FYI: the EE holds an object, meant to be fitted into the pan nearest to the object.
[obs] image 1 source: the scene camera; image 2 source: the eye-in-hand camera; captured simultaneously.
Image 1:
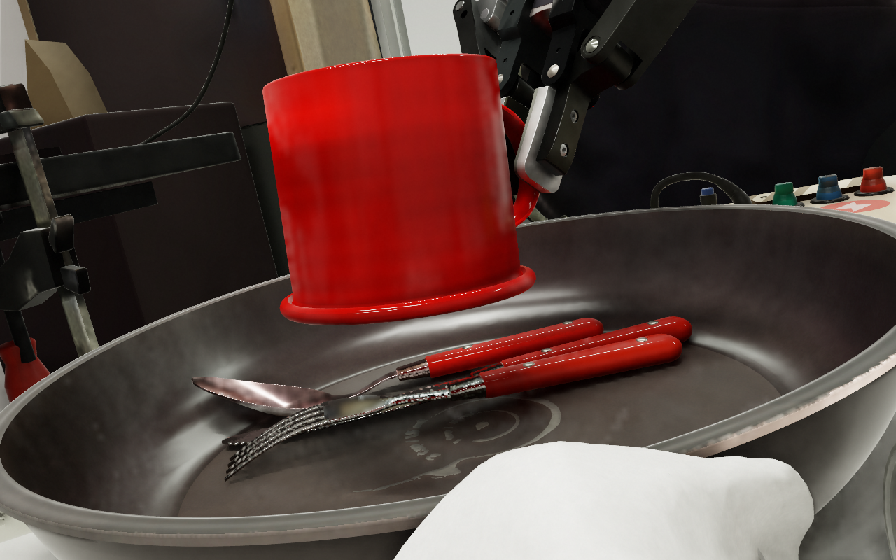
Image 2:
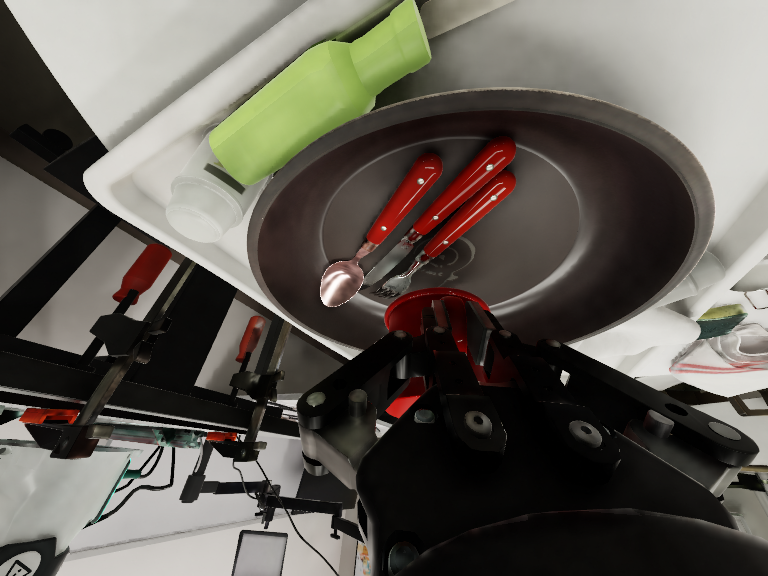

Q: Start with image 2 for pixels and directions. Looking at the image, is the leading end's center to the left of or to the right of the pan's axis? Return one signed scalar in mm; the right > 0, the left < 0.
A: -5.0

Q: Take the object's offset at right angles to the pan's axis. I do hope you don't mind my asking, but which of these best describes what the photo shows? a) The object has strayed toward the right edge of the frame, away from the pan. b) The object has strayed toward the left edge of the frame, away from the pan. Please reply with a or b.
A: b

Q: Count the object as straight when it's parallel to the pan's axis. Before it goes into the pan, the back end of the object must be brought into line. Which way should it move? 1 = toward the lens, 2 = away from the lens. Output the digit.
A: 2

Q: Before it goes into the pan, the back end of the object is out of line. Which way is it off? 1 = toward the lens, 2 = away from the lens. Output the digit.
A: 1

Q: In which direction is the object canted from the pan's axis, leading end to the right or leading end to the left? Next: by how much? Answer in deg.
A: left, 1 deg

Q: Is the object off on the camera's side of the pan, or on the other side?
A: the other side
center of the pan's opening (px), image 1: (446, 301)
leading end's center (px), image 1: (410, 298)
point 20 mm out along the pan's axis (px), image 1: (436, 249)
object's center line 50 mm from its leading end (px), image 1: (391, 160)
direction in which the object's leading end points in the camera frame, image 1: [0.13, 0.98, 0.15]
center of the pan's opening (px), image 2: (441, 304)
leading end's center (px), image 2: (435, 317)
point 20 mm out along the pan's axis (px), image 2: (442, 326)
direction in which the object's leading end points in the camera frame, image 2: [0.08, -0.78, 0.61]
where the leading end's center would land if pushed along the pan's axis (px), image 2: (435, 312)
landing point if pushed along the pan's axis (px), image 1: (413, 312)

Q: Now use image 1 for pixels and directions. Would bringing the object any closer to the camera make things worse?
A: Yes

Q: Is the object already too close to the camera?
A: Yes
